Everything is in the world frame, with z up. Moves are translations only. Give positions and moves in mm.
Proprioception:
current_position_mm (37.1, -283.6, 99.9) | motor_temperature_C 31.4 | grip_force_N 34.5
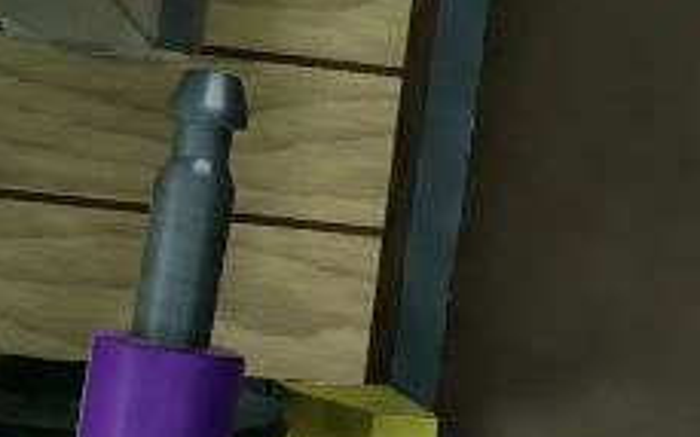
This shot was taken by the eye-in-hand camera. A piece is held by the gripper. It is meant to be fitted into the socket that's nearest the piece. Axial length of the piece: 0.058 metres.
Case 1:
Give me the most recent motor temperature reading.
31.4 C

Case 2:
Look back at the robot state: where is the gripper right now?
(37.1, -283.6, 99.9)
